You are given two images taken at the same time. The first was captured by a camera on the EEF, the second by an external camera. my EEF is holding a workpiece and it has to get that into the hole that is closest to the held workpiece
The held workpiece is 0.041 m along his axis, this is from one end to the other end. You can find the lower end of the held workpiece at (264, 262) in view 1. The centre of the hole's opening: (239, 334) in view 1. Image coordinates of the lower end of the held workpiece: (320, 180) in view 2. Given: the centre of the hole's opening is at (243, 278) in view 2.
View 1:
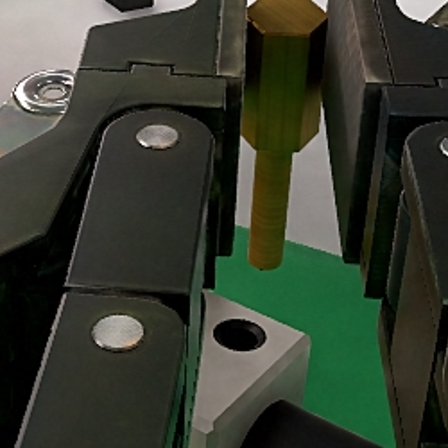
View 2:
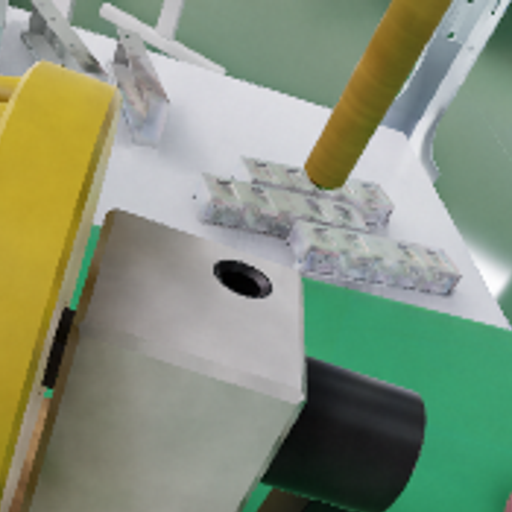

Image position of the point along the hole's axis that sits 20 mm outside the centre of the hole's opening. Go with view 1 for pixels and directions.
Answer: (251, 220)
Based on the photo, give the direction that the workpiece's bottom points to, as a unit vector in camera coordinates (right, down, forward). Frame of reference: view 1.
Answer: [-0.03, 0.83, 0.56]
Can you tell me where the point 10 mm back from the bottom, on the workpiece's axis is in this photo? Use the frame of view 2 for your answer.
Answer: (368, 96)
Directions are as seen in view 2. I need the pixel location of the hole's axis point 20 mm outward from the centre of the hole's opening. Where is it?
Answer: (313, 120)
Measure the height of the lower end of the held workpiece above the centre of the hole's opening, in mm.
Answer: 15
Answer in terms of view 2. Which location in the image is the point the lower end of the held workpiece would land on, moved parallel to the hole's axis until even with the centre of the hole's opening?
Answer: (267, 291)
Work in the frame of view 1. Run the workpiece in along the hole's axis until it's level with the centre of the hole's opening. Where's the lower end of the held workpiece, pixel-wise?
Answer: (255, 347)
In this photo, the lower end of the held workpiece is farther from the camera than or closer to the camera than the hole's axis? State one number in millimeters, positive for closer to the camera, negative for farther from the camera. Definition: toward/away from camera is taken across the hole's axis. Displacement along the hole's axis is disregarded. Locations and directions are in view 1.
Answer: +2
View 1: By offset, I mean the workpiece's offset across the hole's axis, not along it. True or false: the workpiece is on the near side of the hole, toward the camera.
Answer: True
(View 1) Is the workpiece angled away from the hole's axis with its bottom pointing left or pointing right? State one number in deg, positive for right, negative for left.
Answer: +1
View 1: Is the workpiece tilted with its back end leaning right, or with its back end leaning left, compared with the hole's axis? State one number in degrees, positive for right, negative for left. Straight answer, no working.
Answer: -1
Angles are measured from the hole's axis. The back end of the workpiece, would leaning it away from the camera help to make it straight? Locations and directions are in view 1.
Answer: Yes
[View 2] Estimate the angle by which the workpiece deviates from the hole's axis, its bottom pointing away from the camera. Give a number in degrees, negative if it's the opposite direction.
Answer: +7
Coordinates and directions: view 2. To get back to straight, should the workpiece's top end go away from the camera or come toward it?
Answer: Away
